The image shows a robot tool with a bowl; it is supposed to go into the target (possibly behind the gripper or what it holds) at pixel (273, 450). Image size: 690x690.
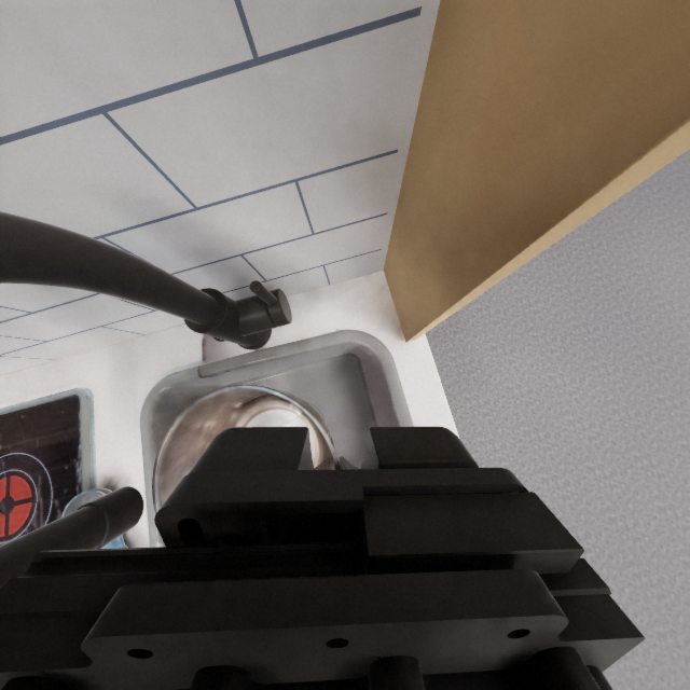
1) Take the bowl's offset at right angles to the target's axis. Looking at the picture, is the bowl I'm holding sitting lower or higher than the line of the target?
higher
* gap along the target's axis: 8 mm

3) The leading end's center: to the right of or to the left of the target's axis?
right

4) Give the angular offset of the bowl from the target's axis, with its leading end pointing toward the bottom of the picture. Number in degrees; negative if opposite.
-5

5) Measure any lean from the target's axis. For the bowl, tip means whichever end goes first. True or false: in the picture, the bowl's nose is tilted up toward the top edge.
True

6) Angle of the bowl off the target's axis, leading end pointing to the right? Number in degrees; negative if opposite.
1
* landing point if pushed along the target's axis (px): (280, 445)
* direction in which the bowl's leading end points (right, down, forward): [0.09, 0.08, 0.99]
